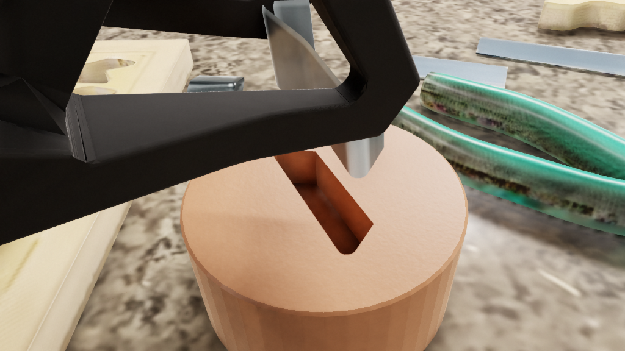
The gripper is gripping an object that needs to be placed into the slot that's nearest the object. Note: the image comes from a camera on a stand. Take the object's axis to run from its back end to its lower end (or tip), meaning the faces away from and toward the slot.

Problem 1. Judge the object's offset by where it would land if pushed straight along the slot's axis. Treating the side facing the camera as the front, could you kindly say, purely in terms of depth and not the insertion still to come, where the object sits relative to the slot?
Behind it

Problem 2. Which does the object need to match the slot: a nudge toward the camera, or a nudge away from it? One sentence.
It needs a nudge toward the camera.

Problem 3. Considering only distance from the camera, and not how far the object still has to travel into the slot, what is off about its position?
It is too far from the camera

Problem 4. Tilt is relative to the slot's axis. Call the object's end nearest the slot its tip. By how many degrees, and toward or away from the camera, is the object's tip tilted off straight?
4 degrees, away from the camera.

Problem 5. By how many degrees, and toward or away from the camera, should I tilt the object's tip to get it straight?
4 degrees, toward the camera.

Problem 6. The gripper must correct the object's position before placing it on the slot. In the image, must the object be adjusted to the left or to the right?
To the left

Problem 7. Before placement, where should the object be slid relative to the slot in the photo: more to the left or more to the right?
It should be slid more to the left.

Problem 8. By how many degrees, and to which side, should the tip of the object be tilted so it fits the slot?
4° to the left

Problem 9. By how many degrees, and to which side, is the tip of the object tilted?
4° to the right
